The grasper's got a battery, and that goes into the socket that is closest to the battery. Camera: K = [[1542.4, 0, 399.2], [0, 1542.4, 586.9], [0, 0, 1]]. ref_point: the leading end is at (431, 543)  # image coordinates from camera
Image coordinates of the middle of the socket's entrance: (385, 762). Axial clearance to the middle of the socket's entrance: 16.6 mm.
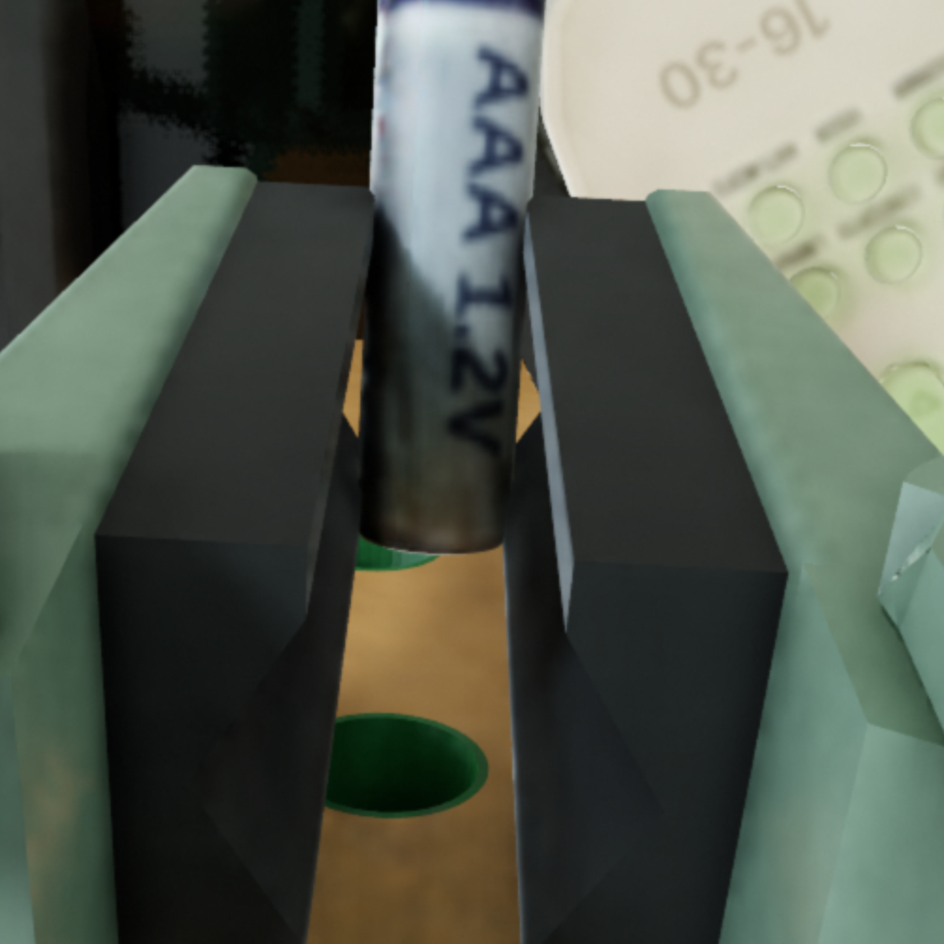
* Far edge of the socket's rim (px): (388, 717)
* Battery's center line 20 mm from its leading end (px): (449, 235)
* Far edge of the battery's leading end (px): (431, 529)
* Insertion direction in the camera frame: [-0.04, 0.91, 0.40]
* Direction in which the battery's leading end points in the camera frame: [-0.05, 0.97, 0.22]
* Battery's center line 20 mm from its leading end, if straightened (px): (448, 241)
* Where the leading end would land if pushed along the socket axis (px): (419, 760)
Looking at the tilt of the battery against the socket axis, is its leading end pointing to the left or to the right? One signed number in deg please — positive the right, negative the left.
0
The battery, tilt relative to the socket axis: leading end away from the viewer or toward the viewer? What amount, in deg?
Toward, 11 degrees
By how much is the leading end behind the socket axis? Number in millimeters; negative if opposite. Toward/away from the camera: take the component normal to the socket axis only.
0.5
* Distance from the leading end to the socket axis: 2.4 mm
